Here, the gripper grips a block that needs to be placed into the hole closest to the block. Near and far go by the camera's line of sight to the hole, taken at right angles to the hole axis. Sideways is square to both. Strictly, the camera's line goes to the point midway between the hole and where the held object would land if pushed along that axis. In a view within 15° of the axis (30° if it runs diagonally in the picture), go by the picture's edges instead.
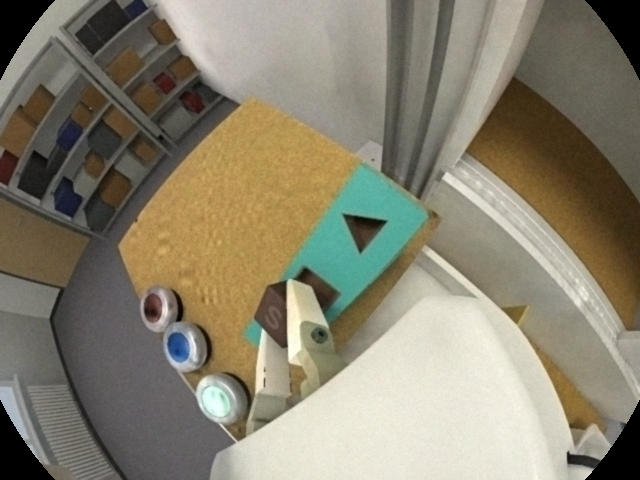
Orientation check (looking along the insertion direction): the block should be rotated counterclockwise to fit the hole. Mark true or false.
False
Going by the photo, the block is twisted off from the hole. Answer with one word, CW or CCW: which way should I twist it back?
CW
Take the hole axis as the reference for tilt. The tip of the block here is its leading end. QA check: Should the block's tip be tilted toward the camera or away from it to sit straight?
The tip should be tilted 6° toward the camera.
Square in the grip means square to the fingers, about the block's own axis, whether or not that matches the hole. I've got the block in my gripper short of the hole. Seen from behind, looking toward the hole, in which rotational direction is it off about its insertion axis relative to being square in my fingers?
Counter-clockwise
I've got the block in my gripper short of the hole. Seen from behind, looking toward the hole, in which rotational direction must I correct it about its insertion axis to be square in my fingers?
Clockwise
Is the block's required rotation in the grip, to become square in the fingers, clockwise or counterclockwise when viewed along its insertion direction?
Clockwise
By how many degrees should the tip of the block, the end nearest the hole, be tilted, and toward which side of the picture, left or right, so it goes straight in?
19° to the left
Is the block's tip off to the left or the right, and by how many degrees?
The right, 19°
